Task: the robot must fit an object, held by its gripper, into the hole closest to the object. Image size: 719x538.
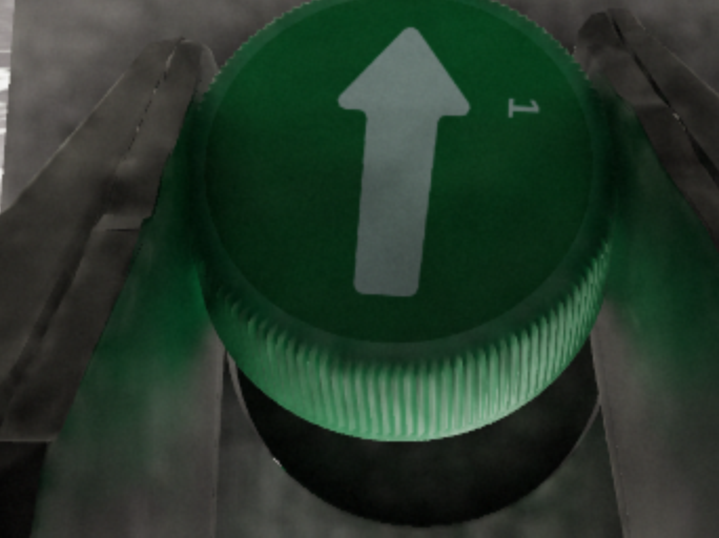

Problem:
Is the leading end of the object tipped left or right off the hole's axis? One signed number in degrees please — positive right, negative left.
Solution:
1.7
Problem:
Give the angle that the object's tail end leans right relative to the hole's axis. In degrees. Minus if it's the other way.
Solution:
-1.7
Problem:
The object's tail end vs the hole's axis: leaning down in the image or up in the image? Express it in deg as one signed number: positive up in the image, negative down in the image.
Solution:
15.2
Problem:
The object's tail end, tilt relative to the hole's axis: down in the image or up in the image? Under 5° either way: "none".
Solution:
up
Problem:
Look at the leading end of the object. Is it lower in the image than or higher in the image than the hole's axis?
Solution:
higher
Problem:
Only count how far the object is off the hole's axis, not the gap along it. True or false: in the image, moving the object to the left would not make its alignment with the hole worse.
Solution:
False
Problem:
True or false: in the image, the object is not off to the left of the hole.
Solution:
False
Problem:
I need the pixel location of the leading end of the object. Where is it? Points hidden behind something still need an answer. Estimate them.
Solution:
(404, 240)
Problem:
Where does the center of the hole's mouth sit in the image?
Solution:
(420, 322)
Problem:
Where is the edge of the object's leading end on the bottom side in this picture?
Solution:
(402, 443)
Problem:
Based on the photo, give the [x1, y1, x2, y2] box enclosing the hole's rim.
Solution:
[225, 131, 615, 526]
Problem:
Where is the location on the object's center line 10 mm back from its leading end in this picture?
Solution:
(399, 178)
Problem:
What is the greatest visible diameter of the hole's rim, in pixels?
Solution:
395
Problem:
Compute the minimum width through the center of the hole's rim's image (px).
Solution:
388
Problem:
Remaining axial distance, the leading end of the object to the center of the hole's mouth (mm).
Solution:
Can't tell exactly from nearly end-on: about 12 to 30 mm. A look from the side would settle it.
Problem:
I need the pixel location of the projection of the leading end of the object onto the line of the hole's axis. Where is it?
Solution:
(422, 283)
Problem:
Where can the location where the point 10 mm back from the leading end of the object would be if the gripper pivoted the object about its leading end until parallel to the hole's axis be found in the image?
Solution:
(404, 216)
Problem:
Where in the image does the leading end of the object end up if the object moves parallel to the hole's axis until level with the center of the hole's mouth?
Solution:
(405, 285)
